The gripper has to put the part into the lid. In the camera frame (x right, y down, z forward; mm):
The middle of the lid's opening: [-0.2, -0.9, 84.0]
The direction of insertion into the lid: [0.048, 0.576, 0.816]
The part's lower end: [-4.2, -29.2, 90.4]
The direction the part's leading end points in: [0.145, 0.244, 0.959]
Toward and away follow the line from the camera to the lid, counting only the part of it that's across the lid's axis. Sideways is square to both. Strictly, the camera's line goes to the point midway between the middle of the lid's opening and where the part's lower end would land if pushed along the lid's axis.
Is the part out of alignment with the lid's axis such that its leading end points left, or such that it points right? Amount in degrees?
7 deg right
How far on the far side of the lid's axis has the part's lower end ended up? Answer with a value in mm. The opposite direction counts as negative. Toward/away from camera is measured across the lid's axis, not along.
27.0
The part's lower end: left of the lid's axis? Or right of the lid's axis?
left
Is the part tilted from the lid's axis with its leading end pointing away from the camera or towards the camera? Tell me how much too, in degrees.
20 deg away
